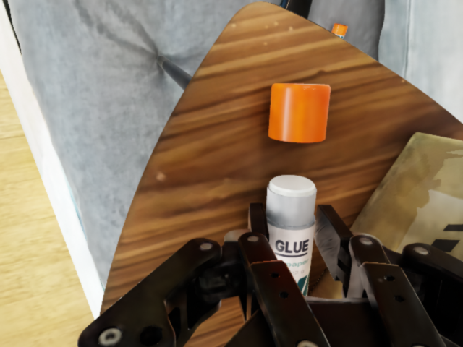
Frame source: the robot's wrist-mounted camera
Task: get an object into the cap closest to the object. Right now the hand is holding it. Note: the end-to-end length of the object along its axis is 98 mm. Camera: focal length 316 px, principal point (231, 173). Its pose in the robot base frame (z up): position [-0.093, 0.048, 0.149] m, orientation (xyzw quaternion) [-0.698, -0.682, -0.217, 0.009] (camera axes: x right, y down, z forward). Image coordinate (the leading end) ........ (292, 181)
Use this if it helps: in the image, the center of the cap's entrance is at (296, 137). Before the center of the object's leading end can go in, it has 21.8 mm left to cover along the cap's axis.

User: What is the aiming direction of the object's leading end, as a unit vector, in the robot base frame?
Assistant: [-1.00, -0.03, 0.04]
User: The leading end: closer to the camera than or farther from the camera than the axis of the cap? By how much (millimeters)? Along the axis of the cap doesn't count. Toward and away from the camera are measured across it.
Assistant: Hard to tell from this view: probably between 8.0 mm closer and 4.0 mm farther. I'd look again from closer, or from another side.
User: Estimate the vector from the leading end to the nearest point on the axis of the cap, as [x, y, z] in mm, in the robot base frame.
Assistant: [0.0, 1.9, -2.8]
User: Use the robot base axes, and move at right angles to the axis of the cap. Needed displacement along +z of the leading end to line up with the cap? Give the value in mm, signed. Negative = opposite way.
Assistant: -2.8
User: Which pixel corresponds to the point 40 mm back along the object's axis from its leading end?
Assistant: (286, 250)
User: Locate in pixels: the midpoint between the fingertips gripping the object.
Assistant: (287, 219)
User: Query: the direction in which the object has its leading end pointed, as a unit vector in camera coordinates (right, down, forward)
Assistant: [0.01, -0.94, -0.34]
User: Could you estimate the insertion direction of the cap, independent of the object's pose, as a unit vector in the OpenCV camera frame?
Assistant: [0.02, -0.96, -0.29]
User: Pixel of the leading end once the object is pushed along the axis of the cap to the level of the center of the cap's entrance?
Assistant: (295, 138)
